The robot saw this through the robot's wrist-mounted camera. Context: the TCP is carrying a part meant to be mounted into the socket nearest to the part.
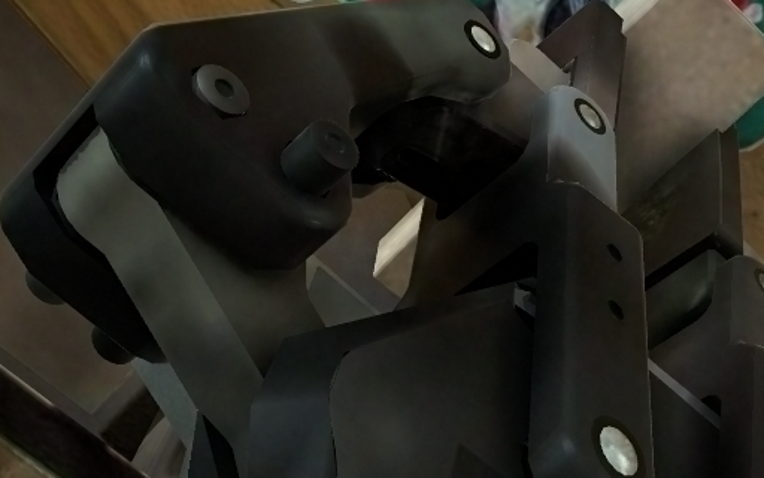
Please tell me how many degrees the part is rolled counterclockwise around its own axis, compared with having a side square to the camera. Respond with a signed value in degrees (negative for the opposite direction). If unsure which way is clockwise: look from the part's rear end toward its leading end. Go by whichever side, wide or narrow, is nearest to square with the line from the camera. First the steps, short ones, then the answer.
Across its leading end, its midline runs from (374, 258) to (473, 341)
Square to the camera, that would run from (378, 251) to (471, 349)
So it's rolled about 18° counterclockwise
So: 18
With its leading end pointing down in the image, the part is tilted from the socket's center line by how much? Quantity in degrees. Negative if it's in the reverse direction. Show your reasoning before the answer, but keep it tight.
Leading end at (424, 300)
50 mm back along its center line: (623, 112)
If it were straight, that would be at (625, 117)
The difference has a component of 4.7 px up in the image
At about 5.87 px/mm, that's 4.7 / 5.87 = 0.8 mm
Its rear end leans asin(0.8 / 50) = 1° that way, so its leading end points down in the image
So: 1
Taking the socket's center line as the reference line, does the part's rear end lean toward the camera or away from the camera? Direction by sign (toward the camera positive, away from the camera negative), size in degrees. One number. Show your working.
If it were straight, the part would be seen about 67° from end-on
It's seen about 68° from end-on
Its rear end leans 68 - 67 = 1° away from the camera, so its leading end points toward the camera
So: -1
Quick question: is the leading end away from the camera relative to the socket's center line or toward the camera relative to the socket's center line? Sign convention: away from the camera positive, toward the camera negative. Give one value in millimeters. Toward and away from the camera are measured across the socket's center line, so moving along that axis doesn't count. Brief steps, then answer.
Leading end at (424, 300), socket at (363, 329)
Gap along the axis ≈ 15.5 mm
Pushed straight in, it lands at (368, 352)
Its miss has a component of 11.5 px toward the camera
Scale that way ≈ 2.37 px/mm
Offset = 11.5 / 2.37 = 4.9 mm
So: -4.9
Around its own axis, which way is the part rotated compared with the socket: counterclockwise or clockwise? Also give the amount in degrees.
Counterclockwise, 3°
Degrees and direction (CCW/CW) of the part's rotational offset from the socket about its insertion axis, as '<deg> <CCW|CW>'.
3 CCW
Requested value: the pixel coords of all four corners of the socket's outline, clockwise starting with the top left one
(318, 264), (419, 352), (411, 397), (301, 305)
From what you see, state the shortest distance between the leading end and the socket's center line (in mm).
6.1 mm
